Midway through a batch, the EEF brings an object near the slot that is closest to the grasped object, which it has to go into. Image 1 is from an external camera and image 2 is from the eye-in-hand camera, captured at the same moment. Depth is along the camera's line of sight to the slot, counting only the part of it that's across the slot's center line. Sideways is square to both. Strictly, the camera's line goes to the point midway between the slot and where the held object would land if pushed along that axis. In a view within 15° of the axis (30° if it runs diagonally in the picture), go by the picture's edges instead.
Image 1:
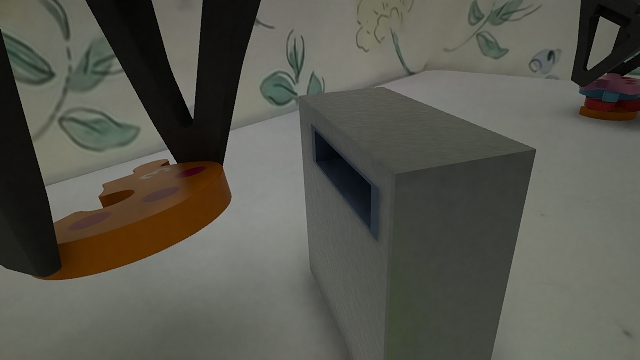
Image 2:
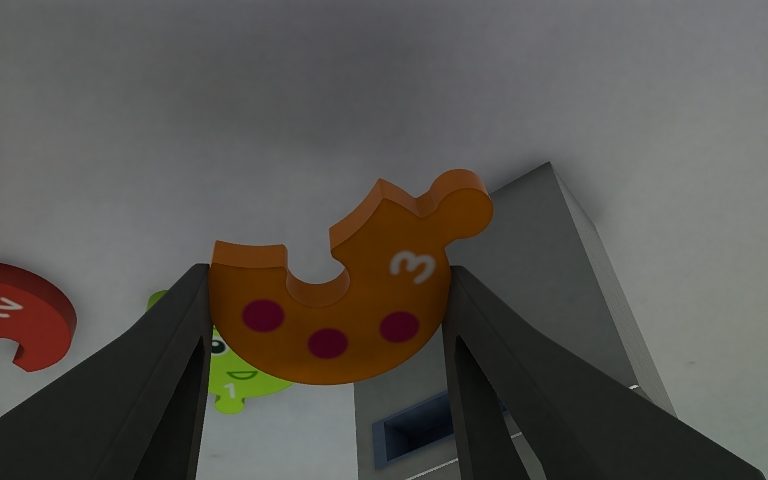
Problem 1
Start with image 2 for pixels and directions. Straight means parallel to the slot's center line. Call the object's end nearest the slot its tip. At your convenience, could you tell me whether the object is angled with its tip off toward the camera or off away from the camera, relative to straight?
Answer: Toward
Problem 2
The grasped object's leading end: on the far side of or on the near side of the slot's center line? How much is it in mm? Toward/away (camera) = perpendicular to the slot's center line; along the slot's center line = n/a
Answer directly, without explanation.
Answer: 1.5 mm to the near side
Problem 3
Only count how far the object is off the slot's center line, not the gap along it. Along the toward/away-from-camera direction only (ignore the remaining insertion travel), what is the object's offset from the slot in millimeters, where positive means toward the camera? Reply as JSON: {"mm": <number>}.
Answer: {"mm": 1.5}
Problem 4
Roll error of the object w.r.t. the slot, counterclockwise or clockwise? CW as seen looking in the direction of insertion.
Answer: counterclockwise
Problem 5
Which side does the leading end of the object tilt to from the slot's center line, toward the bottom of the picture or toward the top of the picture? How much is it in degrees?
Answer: 9° down
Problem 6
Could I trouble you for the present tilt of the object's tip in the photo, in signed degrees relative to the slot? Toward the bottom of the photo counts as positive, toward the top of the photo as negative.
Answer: +9°
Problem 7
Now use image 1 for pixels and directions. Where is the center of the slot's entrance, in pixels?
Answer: (337, 171)
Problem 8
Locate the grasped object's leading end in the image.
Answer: (227, 183)
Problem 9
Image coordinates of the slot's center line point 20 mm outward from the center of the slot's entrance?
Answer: (268, 183)
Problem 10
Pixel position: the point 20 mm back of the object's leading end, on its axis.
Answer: (150, 204)
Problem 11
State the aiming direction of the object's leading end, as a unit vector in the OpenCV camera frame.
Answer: [0.96, -0.26, 0.12]
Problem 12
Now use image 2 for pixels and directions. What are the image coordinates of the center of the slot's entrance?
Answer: (458, 409)
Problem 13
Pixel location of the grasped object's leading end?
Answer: (391, 356)
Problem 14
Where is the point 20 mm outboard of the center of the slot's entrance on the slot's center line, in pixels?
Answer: (414, 373)
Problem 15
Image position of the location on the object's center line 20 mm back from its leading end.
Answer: (342, 298)
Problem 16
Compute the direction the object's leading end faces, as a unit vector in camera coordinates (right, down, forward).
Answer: [0.52, 0.69, 0.51]
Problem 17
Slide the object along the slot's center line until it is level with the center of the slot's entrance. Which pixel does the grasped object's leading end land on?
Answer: (462, 412)
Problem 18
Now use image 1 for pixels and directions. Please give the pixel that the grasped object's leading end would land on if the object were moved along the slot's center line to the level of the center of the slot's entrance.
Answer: (336, 166)
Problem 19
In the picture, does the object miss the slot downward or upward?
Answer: It misses upward in the picture.
